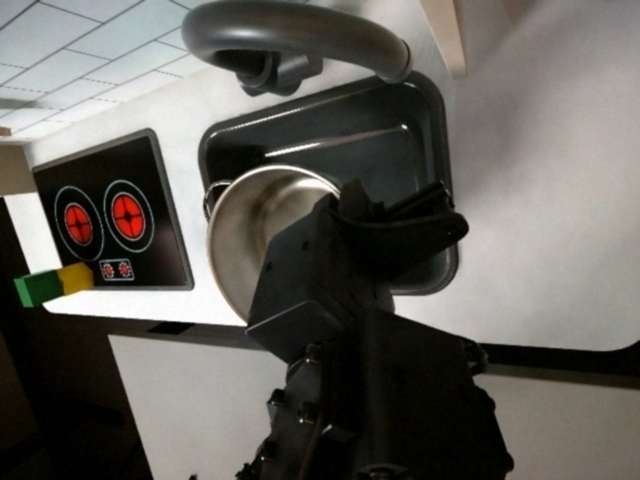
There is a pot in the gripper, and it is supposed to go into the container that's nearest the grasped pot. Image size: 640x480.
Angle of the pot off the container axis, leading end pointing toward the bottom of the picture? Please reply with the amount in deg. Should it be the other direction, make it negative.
0
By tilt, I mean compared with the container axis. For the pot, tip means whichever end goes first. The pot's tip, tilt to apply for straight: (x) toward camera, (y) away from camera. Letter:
x
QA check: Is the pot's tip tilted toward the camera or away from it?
The tip is tilted 4° away from the camera.
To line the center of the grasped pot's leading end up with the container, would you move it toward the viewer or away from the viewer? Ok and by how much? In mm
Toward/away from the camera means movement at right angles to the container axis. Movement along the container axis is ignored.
13.8 mm away
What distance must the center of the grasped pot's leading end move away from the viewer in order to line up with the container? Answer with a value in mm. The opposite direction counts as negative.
13.8
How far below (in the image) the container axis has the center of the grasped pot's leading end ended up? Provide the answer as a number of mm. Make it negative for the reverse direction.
31.1
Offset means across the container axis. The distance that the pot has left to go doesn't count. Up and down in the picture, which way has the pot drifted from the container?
Down
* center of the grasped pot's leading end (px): (313, 241)
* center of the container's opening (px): (308, 203)
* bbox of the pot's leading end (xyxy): [261, 180, 373, 299]
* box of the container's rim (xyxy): [197, 72, 450, 288]
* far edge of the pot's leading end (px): (266, 260)
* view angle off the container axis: 29°
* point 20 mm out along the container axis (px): (297, 207)
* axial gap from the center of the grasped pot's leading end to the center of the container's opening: 41.6 mm
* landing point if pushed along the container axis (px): (334, 230)
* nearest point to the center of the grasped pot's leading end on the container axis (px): (284, 211)
